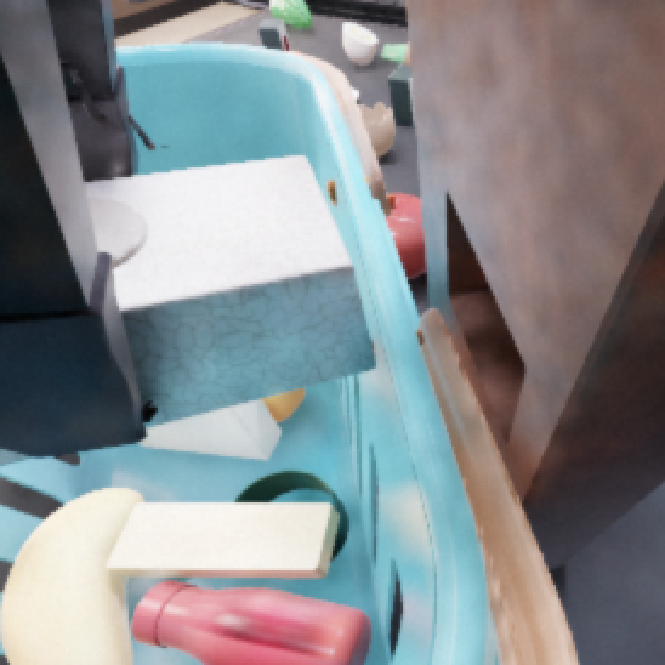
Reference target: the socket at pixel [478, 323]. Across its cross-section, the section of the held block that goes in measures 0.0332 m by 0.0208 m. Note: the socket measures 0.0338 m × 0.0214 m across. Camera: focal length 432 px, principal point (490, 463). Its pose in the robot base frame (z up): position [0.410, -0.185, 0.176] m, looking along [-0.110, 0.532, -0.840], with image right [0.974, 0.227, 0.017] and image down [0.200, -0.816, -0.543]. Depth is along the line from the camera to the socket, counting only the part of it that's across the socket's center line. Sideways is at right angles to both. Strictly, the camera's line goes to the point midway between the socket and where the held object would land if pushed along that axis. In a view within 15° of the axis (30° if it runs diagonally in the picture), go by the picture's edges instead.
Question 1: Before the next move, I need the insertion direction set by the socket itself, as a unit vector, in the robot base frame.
[0.84, 0.54, 0.00]
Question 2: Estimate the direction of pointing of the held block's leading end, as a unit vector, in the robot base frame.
[0.80, 0.60, -0.03]
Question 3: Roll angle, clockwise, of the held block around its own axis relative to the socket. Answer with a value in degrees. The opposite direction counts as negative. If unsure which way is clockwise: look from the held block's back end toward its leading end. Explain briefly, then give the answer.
Across its leading end, its midline runs from (327, 202) to (354, 311)
Matched to the socket, that would run from (329, 207) to (353, 307)
So it's rolled about 7° counterclockwise
=> -7
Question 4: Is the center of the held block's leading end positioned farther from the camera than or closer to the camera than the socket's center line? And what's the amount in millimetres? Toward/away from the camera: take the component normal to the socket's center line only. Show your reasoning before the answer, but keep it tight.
Leading end at (342, 263), socket at (478, 323)
Gap along the axis ≈ 17.4 mm
Pushed straight in, it lands at (438, 246)
Its miss has a component of 23.7 px farther from the camera
Scale that way ≈ 1.26 px/mm
Offset = 23.7 / 1.26 = 18.8 mm
=> farther, 18.8 mm
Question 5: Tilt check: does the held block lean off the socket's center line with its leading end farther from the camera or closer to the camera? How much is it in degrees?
farther, 4°
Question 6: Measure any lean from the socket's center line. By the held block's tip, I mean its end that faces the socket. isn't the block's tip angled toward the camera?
no
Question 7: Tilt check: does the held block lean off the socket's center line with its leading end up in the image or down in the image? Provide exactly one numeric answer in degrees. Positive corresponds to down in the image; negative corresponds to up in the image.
-1
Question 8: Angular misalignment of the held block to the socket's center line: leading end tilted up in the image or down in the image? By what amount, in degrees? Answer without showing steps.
up, 1°
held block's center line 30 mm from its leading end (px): (152, 300)
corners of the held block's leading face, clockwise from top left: (305, 152), (354, 264), (378, 370), (335, 262)
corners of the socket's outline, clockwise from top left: (445, 186), (526, 368), (507, 446), (447, 295)
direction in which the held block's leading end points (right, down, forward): [0.92, -0.31, 0.25]
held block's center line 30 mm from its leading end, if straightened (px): (155, 296)
